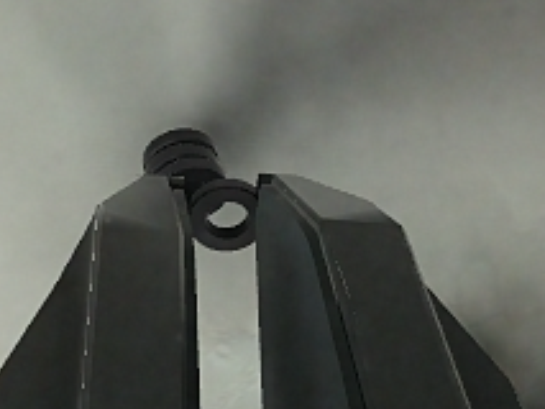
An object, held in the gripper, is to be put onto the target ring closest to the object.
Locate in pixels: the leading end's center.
(226, 210)

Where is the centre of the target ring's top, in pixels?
(191, 197)

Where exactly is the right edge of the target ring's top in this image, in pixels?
(230, 188)

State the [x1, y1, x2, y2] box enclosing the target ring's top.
[153, 169, 230, 223]

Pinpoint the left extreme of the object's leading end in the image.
(187, 217)

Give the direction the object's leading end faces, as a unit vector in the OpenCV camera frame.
[0.03, -0.65, 0.76]

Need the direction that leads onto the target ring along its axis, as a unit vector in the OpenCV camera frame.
[-0.12, -0.80, 0.59]

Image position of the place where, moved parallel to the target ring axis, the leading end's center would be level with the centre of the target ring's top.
(222, 192)

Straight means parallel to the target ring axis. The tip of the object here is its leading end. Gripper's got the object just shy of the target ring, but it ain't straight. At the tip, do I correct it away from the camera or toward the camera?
Toward

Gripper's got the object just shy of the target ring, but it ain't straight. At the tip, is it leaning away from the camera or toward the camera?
Away

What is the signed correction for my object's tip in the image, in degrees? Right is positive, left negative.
-5°

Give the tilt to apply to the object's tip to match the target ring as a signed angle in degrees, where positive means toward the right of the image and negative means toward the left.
-5°

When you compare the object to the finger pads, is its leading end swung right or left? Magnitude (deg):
Can't tell exactly from this view: probably between 7 degrees left and 27 degrees right. A closer look or another angle would help.
